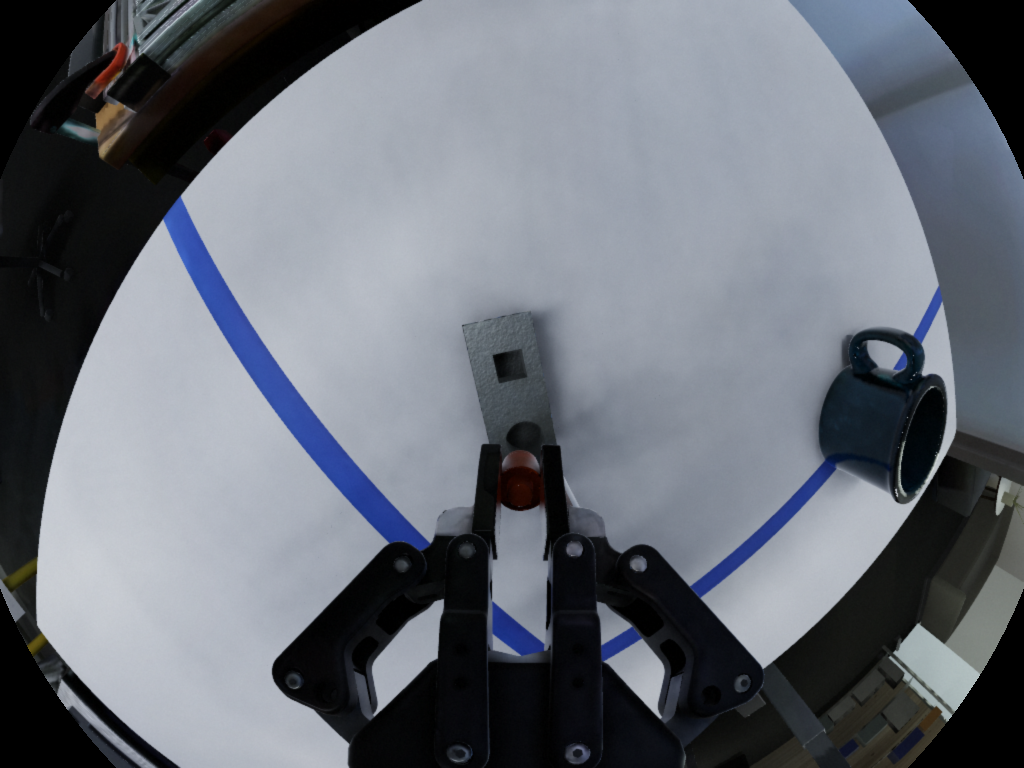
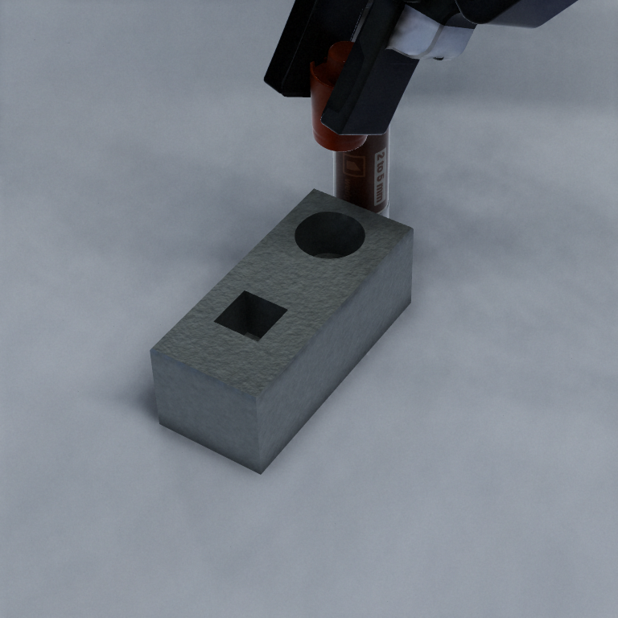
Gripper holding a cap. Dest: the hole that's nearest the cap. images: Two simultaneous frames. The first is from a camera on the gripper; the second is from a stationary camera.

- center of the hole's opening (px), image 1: (526, 440)
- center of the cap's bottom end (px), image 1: (520, 466)
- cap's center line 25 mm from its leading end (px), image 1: (520, 491)
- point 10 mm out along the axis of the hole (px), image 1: (528, 446)
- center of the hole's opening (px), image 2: (329, 234)
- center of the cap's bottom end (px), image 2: (339, 133)
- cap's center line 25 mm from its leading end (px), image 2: (345, 60)
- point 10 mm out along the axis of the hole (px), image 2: (329, 208)
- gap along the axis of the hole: 42 mm
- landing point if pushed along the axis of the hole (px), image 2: (340, 249)
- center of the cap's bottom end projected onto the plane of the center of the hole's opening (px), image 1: (512, 436)
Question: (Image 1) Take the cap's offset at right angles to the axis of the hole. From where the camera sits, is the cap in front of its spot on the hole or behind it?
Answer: in front
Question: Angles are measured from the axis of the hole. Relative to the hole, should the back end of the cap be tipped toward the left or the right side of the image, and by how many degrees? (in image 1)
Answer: Toward the right side, 5 degrees
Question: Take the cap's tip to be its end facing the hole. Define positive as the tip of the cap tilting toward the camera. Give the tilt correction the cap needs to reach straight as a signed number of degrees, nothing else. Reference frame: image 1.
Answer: 2
